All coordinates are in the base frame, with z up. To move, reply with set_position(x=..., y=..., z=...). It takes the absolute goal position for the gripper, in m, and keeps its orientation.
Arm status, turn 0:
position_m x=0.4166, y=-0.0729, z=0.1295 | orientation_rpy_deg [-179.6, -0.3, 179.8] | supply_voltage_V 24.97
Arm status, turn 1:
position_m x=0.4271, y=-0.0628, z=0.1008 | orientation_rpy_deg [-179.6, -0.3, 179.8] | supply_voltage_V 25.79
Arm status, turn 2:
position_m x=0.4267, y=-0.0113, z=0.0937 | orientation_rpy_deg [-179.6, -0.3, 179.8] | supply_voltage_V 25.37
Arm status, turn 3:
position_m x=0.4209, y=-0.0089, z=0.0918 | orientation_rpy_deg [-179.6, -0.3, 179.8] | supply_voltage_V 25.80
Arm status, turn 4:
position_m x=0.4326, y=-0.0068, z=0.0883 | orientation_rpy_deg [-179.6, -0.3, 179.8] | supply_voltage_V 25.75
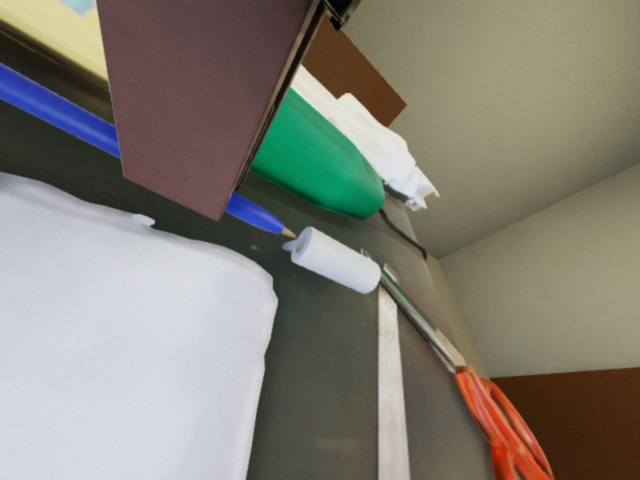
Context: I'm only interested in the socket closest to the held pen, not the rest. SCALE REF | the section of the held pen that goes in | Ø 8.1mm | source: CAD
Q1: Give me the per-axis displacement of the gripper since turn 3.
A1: x=0.0117, y=0.0021, z=-0.0035

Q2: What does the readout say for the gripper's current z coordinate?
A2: 0.0883
